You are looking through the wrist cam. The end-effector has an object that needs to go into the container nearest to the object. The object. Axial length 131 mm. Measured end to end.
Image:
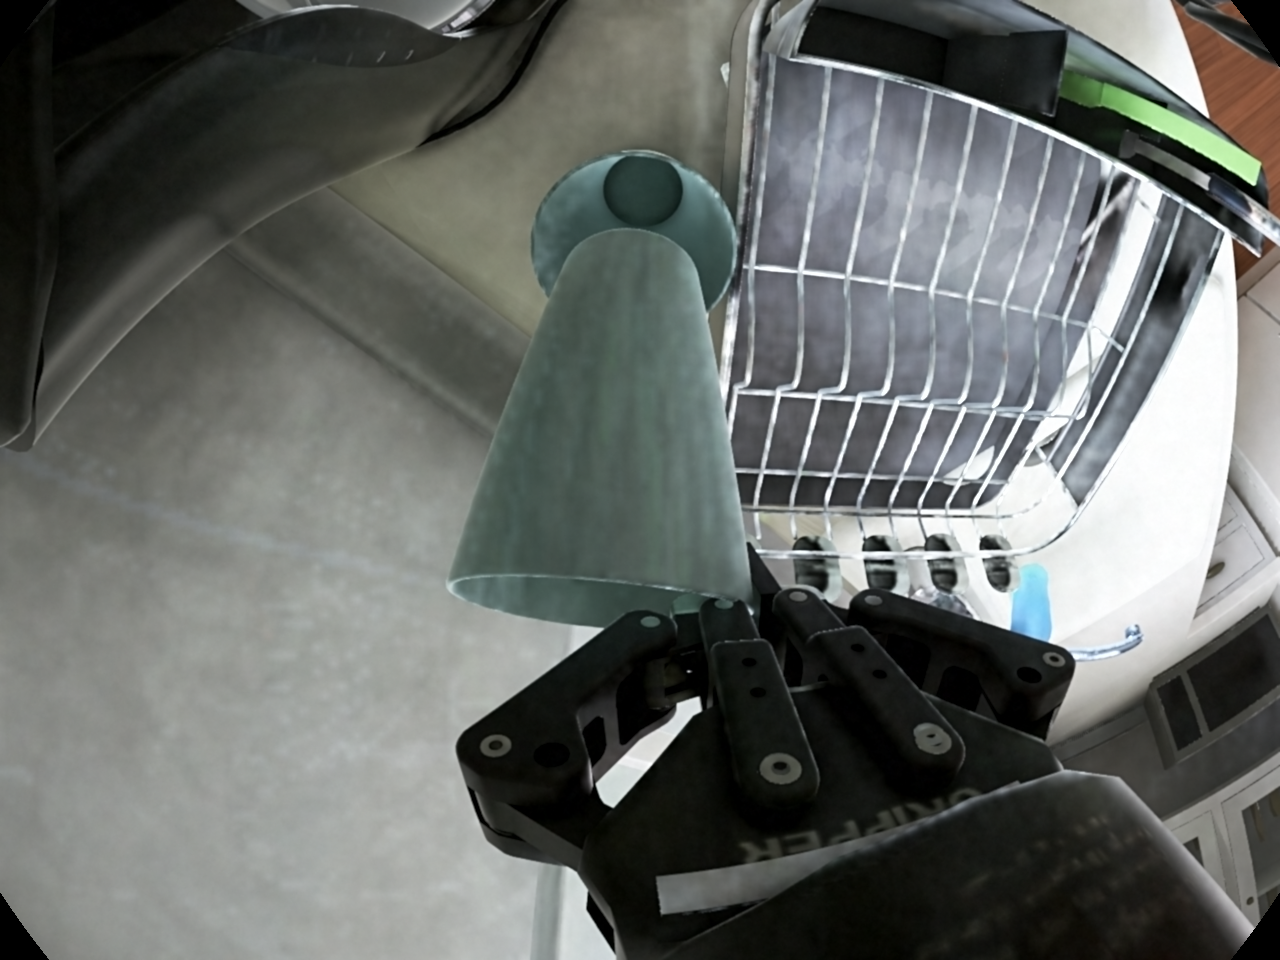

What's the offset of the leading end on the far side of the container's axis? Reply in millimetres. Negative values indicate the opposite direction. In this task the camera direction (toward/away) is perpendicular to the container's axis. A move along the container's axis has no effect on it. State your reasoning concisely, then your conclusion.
Leading end at (630, 274), container at (632, 252)
Gap along the axis ≈ 15.6 mm
Pushed straight in, it lands at (632, 261)
Its miss has a component of 9.2 px farther from the camera
Scale that way ≈ 2.14 px/mm
Offset = 9.2 / 2.14 = 4.3 mm
So: 4.3
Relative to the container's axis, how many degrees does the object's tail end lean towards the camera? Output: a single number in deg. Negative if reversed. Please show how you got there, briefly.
If it were straight, the object would be seen about 22° from end-on
It's seen about 45° from end-on
Its tail end leans 45 - 22 = 23° farther from the camera, so its leading end points closer to the camera
So: -23
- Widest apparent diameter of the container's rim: 199 px
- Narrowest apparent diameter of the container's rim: 180 px
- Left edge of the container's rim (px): (533, 241)
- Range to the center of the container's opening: 23.0 cm
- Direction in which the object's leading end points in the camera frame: [0.07, -0.92, 0.39]
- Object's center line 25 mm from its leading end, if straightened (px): (627, 299)
